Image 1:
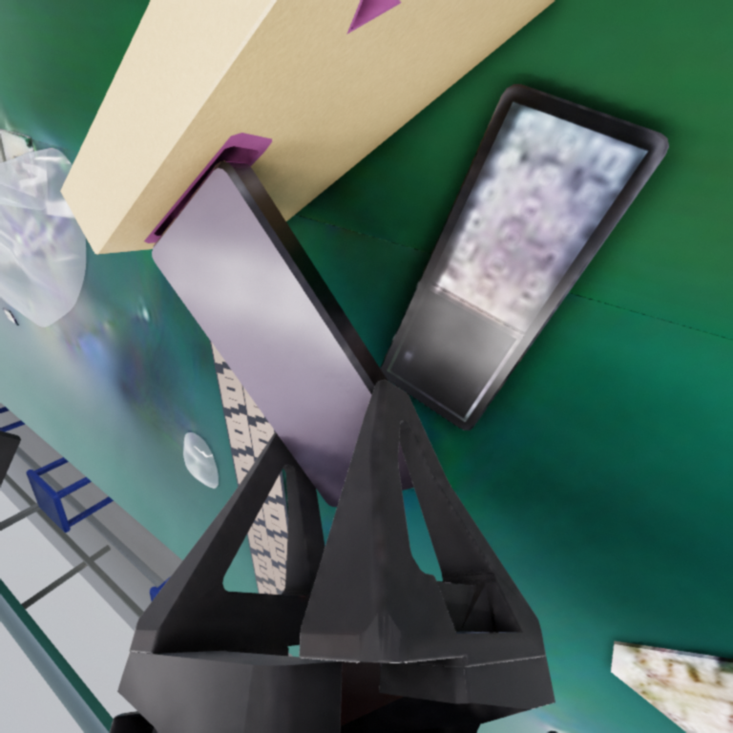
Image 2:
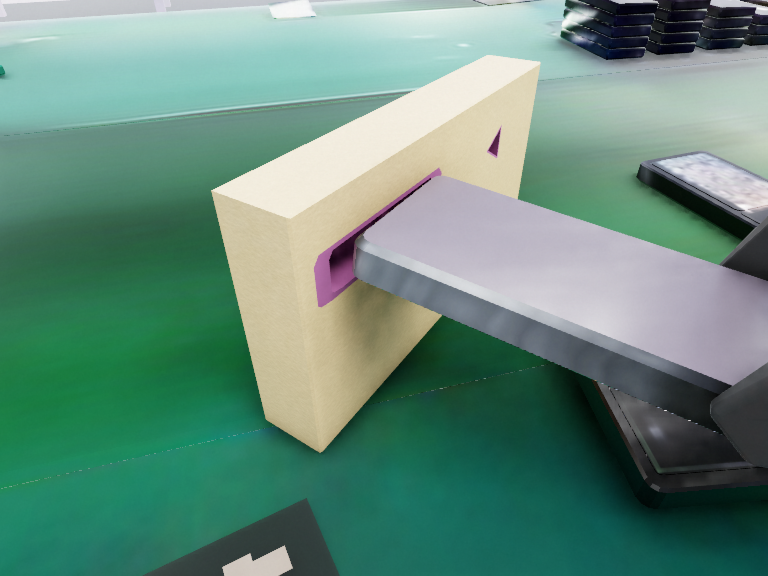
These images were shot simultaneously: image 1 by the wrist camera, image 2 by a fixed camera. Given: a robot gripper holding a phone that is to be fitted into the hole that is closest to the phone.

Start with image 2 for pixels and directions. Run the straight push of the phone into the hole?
Not yet. Tilt the phone's tail end 2° up in the image and 7° toward the camera, pivoting on its leading end. Roll it 4° counterclockwise, as seen from its tail end. Move the phone 4 mm down in the image and 4 mm away from the camera. Then slide it straight in.
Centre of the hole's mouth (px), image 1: (202,196)
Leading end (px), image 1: (191,207)
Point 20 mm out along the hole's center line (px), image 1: (228,249)
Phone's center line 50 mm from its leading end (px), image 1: (274,330)
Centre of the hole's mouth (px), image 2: (387,230)
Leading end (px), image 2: (395,217)
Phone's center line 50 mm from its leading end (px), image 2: (566,280)
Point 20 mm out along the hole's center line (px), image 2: (446,250)
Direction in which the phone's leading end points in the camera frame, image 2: [-0.87, -0.37, 0.33]
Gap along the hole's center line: 4 mm
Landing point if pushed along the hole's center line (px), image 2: (385,214)
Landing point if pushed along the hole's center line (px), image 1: (186,198)

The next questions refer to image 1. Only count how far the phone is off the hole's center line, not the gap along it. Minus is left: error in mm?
-5 mm
